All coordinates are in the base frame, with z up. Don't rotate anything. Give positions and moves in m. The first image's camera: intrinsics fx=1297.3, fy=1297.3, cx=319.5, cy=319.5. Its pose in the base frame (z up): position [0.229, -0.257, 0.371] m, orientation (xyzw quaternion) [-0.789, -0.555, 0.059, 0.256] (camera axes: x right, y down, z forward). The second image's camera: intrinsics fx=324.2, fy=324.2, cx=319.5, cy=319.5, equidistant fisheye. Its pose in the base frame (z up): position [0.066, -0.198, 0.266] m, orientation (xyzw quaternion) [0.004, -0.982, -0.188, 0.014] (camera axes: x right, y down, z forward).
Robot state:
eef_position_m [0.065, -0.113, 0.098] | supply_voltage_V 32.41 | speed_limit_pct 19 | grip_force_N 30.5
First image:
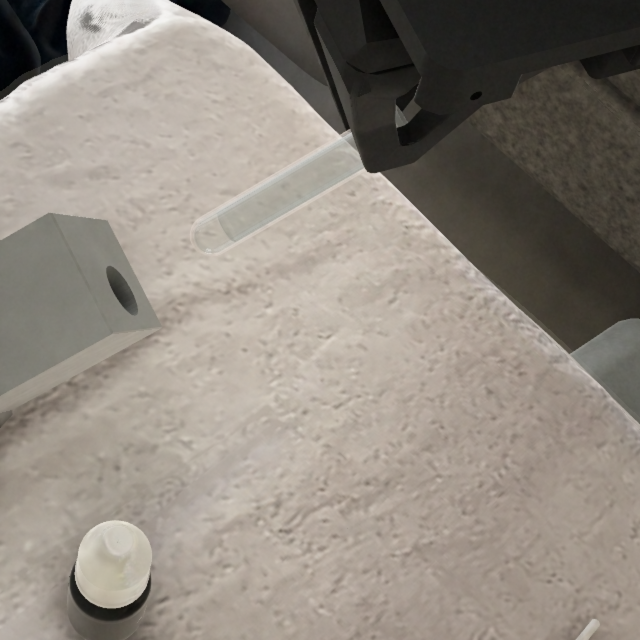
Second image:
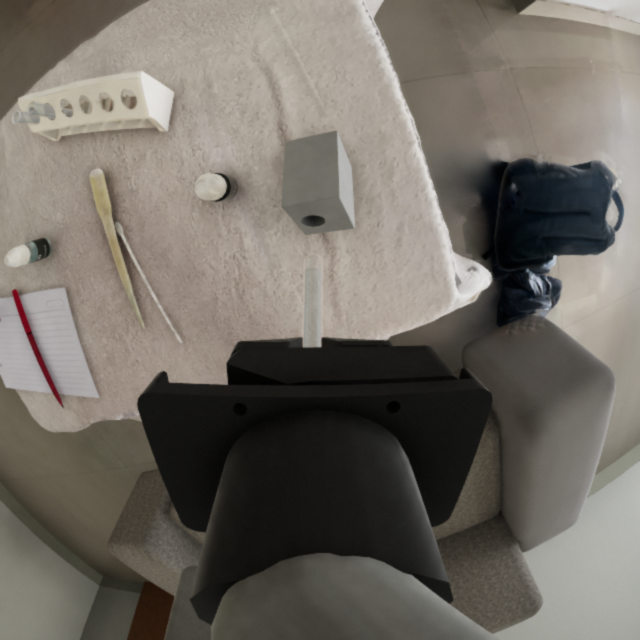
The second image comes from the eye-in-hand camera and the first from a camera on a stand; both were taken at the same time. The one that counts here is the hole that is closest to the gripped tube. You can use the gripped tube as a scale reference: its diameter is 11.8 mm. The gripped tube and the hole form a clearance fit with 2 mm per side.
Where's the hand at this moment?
[0.065, -0.113, 0.098]
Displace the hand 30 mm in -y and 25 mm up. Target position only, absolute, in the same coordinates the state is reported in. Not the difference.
[0.065, -0.143, 0.123]
